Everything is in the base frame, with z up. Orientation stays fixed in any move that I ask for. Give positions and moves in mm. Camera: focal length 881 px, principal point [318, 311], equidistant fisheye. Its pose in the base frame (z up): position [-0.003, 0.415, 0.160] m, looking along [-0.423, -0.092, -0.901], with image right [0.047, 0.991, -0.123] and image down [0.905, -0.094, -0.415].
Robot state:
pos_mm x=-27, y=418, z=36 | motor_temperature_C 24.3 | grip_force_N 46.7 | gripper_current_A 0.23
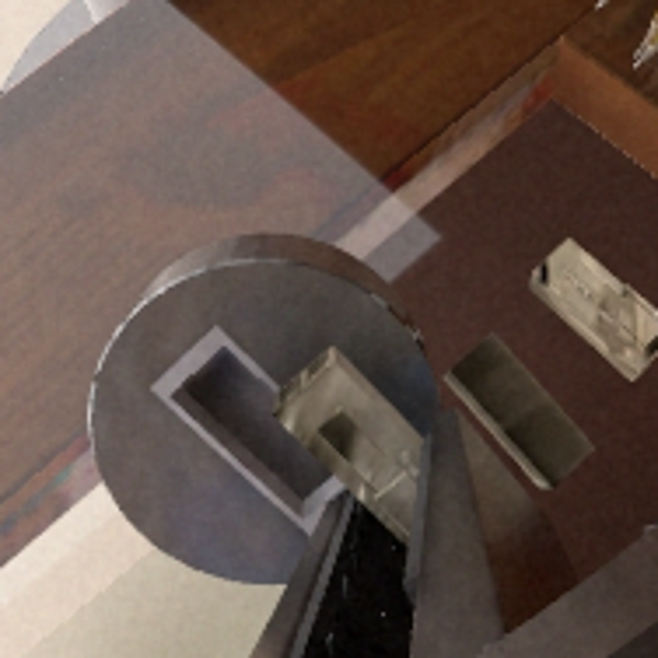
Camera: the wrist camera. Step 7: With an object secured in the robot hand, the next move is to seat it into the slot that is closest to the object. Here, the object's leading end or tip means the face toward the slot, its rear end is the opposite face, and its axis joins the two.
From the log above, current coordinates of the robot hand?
x=-27, y=418, z=36
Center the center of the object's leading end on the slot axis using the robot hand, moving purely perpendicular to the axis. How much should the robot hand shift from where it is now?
x=2, y=-16, z=-1
